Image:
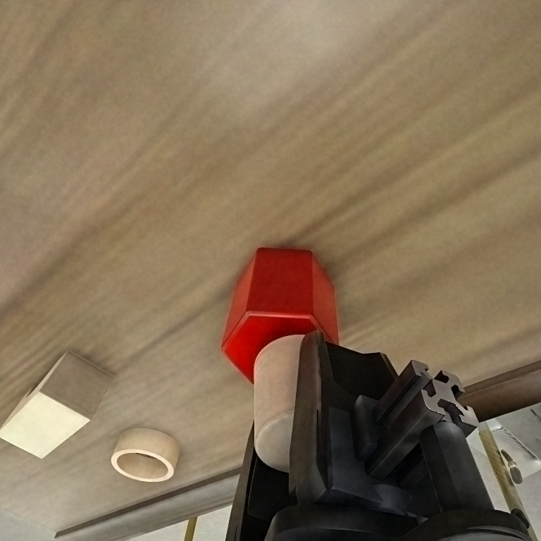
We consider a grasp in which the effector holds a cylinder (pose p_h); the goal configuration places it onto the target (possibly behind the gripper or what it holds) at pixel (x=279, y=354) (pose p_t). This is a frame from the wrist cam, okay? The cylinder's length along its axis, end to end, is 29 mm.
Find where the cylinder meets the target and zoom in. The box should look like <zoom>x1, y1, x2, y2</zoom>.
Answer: <zoom>190, 190, 440, 440</zoom>
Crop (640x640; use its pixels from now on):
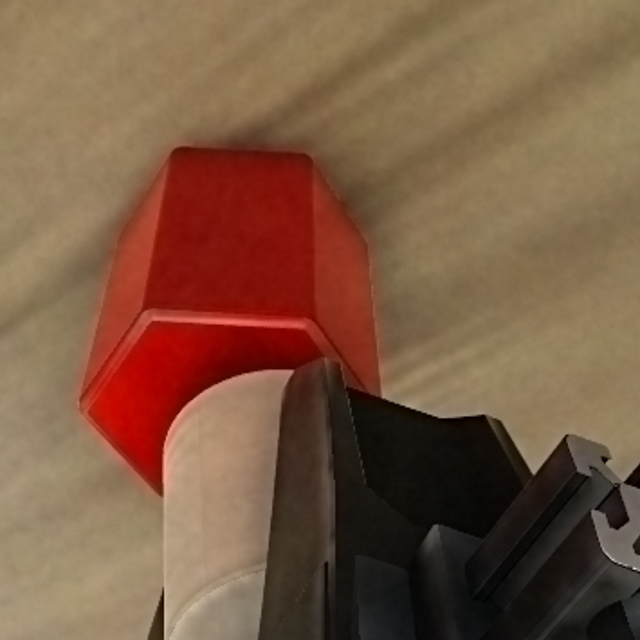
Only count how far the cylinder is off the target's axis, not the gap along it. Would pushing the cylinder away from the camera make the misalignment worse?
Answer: No
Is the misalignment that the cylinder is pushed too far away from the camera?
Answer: No
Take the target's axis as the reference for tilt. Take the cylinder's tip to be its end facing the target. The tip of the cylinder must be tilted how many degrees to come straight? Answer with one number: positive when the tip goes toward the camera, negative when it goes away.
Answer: +4°
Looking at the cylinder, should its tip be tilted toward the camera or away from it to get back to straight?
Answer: toward
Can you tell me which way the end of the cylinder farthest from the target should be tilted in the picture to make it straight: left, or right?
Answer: Left
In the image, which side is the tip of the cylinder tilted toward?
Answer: Left
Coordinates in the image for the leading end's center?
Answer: (272, 448)
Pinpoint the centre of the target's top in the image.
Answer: (229, 419)
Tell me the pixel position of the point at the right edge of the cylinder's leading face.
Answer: (380, 446)
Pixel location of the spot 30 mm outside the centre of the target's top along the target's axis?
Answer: (212, 621)
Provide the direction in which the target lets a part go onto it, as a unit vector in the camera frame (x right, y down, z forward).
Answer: [0.08, -0.58, 0.81]
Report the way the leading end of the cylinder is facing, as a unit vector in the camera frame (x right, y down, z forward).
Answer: [-0.04, -0.53, 0.85]
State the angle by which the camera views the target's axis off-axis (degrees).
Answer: 48
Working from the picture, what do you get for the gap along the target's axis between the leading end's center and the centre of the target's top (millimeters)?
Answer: 5
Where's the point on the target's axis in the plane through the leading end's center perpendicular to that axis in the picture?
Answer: (226, 450)
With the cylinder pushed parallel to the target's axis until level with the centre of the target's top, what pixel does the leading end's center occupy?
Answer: (273, 417)
